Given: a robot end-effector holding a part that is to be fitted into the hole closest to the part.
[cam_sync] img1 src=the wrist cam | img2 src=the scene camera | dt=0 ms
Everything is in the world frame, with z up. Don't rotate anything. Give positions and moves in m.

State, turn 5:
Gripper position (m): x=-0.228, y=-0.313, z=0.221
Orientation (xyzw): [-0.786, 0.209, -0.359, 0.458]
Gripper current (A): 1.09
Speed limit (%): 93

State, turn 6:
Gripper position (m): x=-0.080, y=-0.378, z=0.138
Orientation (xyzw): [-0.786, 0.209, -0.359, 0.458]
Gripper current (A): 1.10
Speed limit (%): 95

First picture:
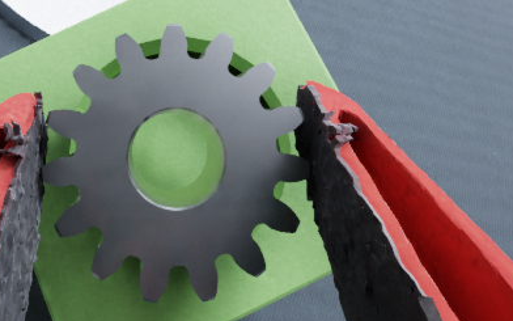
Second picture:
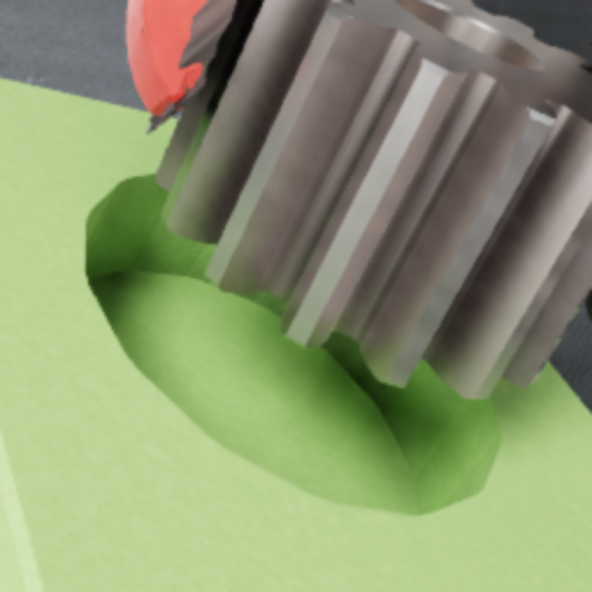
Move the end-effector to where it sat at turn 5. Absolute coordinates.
x=-0.228, y=-0.313, z=0.221
